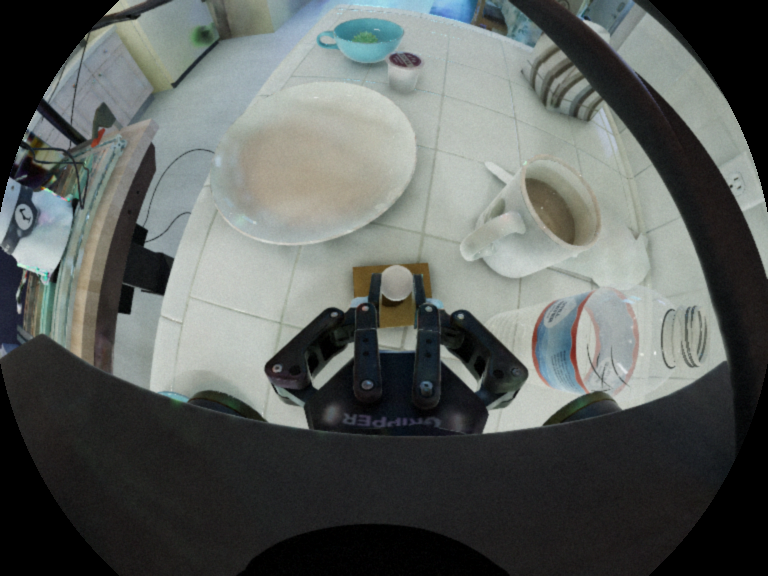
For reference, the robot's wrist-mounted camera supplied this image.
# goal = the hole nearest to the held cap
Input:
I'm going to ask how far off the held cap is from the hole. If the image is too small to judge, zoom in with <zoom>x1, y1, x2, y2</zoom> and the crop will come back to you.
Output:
<zoom>330, 250, 430, 350</zoom>
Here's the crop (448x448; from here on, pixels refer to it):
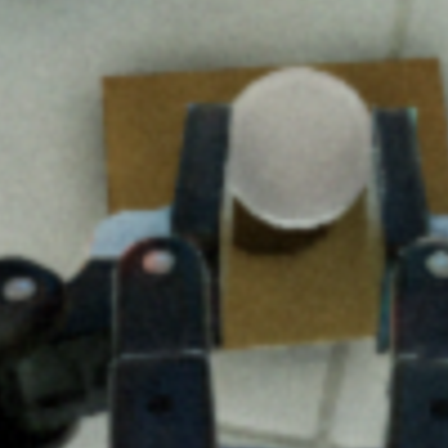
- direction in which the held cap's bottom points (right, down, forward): [0.02, 0.08, 1.00]
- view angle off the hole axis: 11 degrees
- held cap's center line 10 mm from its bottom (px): (298, 146)
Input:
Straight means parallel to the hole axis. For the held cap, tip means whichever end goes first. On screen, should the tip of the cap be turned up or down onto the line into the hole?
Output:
down
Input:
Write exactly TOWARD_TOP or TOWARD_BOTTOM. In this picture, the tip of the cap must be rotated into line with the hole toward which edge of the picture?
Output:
TOWARD_BOTTOM
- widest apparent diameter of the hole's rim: 159 px
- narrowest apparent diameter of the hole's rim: 155 px
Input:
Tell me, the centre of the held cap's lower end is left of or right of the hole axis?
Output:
right
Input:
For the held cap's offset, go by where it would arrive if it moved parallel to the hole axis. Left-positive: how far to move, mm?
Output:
2.2 mm
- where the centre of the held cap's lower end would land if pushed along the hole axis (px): (281, 179)
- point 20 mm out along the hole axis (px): (280, 156)
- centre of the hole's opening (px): (270, 177)
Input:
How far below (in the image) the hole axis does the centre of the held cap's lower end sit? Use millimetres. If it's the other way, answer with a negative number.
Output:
0.5
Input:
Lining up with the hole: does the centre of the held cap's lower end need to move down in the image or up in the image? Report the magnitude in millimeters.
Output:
up, 0.5 mm
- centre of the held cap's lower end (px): (297, 152)
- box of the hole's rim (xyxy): [191, 100, 348, 256]
